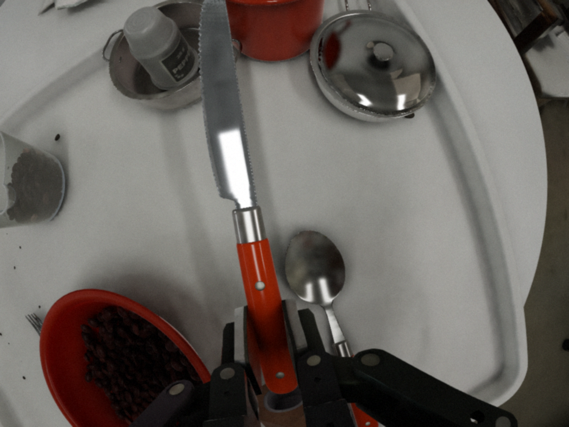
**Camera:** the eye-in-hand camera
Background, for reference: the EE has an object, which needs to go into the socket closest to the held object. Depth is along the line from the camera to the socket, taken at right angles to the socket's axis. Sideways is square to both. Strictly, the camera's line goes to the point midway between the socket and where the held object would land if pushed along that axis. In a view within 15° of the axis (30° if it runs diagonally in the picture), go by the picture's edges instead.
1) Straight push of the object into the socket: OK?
No. Swing the object's rear end 14.5° to the left and 11.8° nearer to the camera, pivoting on its leading end. Move the object 2 mm to the left and 7 mm further from the camera. Then guide it straight in.
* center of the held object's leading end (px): (284, 390)
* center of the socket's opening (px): (284, 397)
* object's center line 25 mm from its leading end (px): (276, 356)
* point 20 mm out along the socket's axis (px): (274, 381)
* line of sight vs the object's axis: 47.7°
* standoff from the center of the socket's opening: 16 mm
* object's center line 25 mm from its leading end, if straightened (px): (269, 367)
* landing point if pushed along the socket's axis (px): (293, 403)
